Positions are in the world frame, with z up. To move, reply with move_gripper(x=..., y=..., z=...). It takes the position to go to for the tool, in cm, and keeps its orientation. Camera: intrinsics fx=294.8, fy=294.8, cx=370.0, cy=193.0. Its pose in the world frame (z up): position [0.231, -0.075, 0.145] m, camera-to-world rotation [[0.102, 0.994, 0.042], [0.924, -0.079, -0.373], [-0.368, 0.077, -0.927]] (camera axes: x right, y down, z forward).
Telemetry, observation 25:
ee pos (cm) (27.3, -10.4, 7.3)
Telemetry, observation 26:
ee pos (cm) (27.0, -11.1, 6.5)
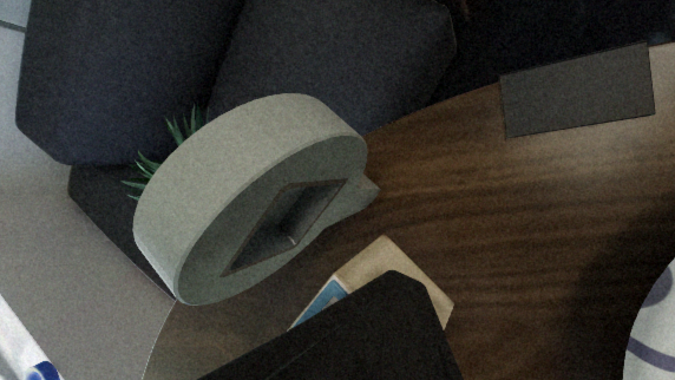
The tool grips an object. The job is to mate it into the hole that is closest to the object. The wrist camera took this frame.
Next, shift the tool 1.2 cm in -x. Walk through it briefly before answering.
Now at (27.0, -11.1, 6.5)
Move by (-1.2, 0.0, 0.0)
x: 27.0 - 1.2 = 25.8
y: -11.1 + 0.0 = -11.1
z: 6.5 + 0.0 = 6.5
Final answer: move_gripper(x=25.8, y=-11.1, z=6.5)
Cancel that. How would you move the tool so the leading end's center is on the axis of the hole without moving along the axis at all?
move_gripper(x=26.8, y=-10.9, z=6.5)
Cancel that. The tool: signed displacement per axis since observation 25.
(-0.3, -0.7, -0.8)
